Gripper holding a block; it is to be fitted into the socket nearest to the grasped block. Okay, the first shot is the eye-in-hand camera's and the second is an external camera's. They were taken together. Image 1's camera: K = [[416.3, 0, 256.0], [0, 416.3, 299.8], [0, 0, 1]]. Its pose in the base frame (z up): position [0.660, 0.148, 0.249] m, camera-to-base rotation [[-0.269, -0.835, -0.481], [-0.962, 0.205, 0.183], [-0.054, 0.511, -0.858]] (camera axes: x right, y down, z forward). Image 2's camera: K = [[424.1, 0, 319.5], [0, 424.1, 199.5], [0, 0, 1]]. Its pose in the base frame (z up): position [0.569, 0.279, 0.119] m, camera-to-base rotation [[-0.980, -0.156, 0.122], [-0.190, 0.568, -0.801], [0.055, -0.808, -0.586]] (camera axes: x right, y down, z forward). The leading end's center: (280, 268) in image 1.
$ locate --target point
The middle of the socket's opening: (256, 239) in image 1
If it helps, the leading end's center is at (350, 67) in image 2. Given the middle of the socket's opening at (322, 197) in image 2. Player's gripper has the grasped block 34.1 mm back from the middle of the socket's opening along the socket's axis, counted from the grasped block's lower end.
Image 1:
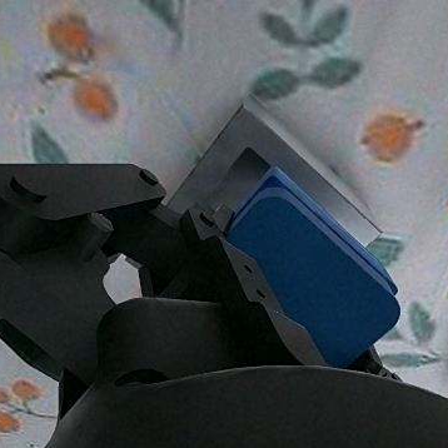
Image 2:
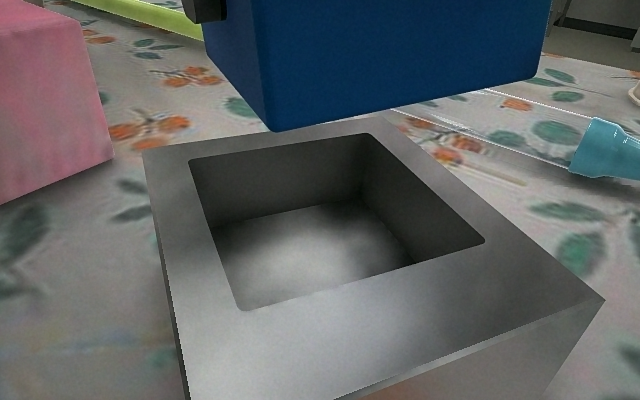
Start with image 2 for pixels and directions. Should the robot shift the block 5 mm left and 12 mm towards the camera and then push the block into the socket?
Not yet. Swing the block's rear end 6° right and 2° towards the camera, pivoting on its leading end. Then make that move, and push it straight in.
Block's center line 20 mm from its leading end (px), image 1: (280, 285)
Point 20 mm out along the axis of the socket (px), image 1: (254, 255)
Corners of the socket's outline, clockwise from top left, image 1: (247, 144), (347, 234), (263, 314), (168, 243)
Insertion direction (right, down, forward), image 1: [0.05, -0.51, 0.86]
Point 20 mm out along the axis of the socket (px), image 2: (327, 134)
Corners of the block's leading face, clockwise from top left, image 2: (206, 58), (393, 30), (538, 80), (269, 138)
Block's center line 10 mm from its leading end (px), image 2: (350, 27)
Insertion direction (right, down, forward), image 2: [-0.06, 0.81, 0.59]
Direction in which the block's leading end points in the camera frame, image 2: [0.05, 0.83, 0.55]
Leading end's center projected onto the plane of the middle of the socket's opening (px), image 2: (339, 176)
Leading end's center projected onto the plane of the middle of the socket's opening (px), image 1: (280, 239)

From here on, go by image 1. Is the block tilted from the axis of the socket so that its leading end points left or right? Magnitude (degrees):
1° right

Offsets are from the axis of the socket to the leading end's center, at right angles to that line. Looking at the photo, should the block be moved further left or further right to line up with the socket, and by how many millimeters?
Further left, 12 mm

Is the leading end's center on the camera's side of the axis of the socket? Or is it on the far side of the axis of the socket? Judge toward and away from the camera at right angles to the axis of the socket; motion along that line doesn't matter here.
Camera's side

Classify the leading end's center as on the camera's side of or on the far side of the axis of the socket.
Camera's side
